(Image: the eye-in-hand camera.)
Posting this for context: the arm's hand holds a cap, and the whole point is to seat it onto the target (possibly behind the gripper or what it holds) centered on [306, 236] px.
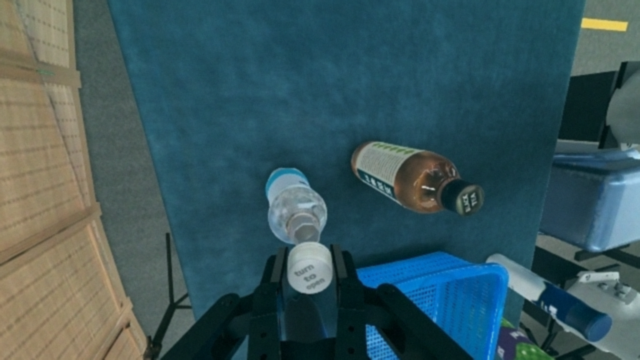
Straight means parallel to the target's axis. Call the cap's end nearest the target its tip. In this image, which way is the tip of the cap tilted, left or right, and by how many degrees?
Right, 13 degrees

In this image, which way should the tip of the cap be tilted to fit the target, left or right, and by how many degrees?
Left, 13 degrees

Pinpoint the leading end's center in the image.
(310, 259)

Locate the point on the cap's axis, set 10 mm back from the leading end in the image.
(310, 269)

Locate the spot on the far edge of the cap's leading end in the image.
(316, 276)

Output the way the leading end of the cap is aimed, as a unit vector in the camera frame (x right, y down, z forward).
[-0.04, -0.35, 0.93]

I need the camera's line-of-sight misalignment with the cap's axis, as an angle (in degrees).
40°

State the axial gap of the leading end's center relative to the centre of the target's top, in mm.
34 mm

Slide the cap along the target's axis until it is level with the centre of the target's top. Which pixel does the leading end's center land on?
(301, 236)

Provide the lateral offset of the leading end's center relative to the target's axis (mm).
4 mm
